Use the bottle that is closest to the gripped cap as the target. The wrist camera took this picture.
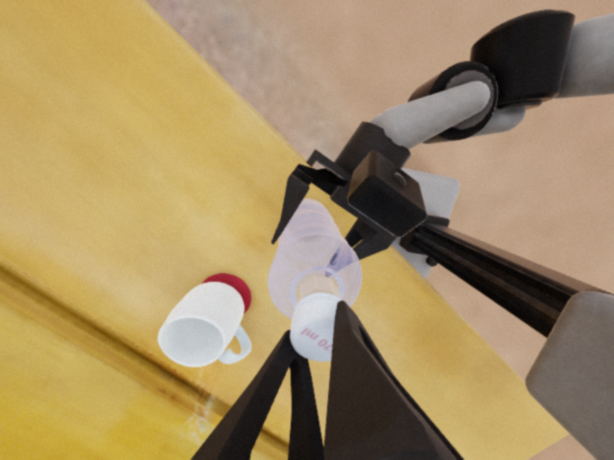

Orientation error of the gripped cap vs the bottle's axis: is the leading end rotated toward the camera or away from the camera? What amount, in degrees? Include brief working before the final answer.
If it were straight, the gripped cap would be seen about 36° from end-on
It's seen about 43° from end-on
Its back end leans 43 - 36 = 7° away from the camera, so its leading end points toward the camera
=> toward, 7°
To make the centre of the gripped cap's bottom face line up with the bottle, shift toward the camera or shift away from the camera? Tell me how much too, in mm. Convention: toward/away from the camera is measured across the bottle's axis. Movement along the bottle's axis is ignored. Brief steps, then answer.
Leading end at (321,314), bottle at (319,307)
Gap along the axis ≈ 3.6 mm
Pushed straight on, it lands at (320,310)
Its miss has a component of 3.5 px away from the camera
Scale that way ≈ 1.45 px/mm
Offset = 3.5 / 1.45 = 2.4 mm
=> toward, 2.4 mm
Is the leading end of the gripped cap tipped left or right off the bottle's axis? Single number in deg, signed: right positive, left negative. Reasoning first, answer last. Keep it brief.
Leading end at (321,314)
10 mm back along its center line: (321,327)
If it were straight, that would be at (322,326)
The difference has a component of 1.4 px left
At about 1.84 px/mm, that's 1.4 / 1.84 = 0.8 mm
Its back end leans asin(0.8 / 10) = 5° that way, so its leading end points right
=> 5
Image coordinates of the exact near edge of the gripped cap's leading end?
(317,292)
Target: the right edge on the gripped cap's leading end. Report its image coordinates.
(348,312)
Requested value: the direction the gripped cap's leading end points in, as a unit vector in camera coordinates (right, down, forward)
[0.03, -0.38, 0.92]
